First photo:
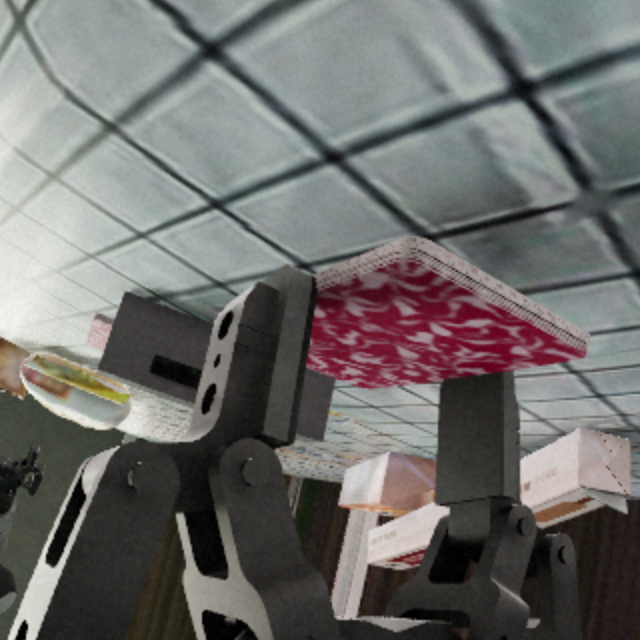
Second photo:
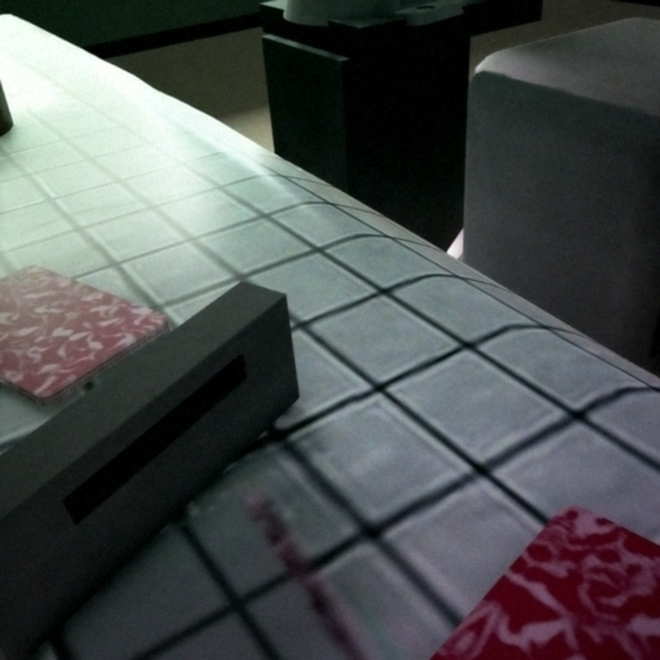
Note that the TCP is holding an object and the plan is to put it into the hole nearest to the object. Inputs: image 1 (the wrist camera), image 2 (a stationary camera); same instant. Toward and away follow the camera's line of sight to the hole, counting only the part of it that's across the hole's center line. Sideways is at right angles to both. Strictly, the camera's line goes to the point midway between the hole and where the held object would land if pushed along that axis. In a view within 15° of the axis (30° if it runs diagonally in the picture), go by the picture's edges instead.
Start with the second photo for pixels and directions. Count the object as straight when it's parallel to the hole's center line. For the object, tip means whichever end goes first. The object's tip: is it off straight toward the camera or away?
Away, by 6.9°.

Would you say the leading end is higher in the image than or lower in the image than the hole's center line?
Lower

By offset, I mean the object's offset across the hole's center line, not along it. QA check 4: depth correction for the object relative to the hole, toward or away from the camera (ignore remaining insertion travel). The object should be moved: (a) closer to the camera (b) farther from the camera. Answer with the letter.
b

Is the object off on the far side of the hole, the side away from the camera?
No

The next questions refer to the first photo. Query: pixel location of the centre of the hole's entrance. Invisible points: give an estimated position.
[217, 385]

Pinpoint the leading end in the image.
[293, 355]

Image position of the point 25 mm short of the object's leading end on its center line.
[337, 346]

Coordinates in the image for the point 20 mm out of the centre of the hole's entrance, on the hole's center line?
[228, 380]

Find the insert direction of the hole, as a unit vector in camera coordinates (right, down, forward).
[-0.47, 0.39, 0.79]

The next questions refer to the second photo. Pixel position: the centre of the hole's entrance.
[166, 431]

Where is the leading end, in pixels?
[490, 595]

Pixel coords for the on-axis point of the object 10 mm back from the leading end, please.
[537, 624]

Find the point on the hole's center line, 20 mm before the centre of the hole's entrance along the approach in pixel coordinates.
[226, 459]

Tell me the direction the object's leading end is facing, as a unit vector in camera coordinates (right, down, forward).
[-0.72, -0.32, 0.62]

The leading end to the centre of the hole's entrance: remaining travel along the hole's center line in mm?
89.5 mm

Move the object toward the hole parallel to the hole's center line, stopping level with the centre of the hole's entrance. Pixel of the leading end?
[156, 438]

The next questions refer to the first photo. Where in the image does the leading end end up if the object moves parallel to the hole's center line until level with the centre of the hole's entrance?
[224, 389]

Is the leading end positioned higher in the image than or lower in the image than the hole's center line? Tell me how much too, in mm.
2.8 mm lower

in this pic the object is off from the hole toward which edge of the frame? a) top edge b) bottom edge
b

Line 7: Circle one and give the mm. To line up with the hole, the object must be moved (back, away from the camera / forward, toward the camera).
Forward, toward the camera, 2.2 mm

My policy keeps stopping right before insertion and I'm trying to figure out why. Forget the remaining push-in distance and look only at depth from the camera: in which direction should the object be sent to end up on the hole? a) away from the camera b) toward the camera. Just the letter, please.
b
